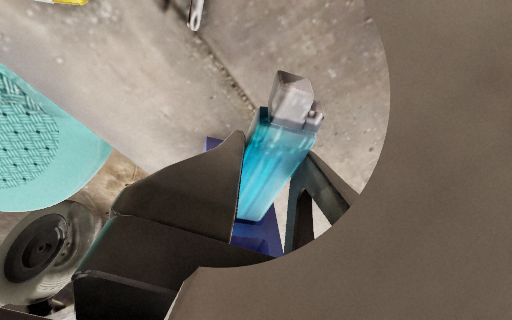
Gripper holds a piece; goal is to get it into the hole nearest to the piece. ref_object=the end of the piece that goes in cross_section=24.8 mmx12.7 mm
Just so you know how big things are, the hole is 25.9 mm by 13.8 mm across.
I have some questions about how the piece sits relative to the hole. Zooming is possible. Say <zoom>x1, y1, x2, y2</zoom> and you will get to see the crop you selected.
<zoom>130, 30, 380, 280</zoom>
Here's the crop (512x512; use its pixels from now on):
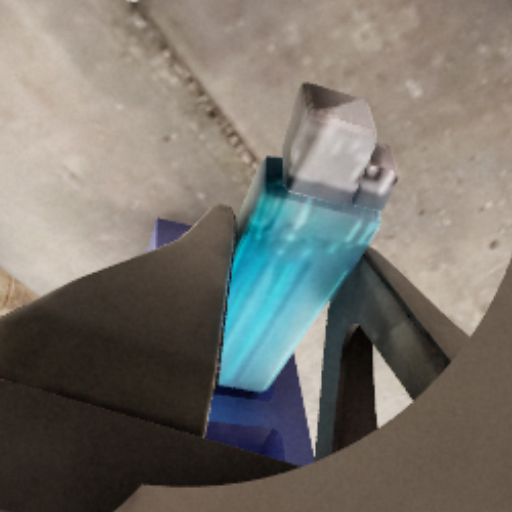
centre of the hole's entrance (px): [228, 375]
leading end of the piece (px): [223, 371]
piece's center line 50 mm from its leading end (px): [287, 241]
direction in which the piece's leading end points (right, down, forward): [-0.30, 0.65, 0.70]
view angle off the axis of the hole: 44 degrees
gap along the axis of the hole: 1.1 mm
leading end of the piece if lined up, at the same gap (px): [229, 372]
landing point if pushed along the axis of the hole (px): [222, 373]
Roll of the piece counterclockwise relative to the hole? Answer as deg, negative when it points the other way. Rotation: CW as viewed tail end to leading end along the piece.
-2
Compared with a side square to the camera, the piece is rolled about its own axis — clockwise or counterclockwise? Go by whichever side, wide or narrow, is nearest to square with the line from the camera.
counterclockwise
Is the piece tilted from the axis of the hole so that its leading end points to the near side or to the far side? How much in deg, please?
far side, 9 degrees
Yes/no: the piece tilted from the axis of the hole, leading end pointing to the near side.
no
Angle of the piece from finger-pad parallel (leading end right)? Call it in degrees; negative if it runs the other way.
1
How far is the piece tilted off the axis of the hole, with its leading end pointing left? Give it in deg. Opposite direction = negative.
0
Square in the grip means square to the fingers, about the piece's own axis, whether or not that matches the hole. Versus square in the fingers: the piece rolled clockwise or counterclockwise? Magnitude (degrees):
counterclockwise, 9 degrees
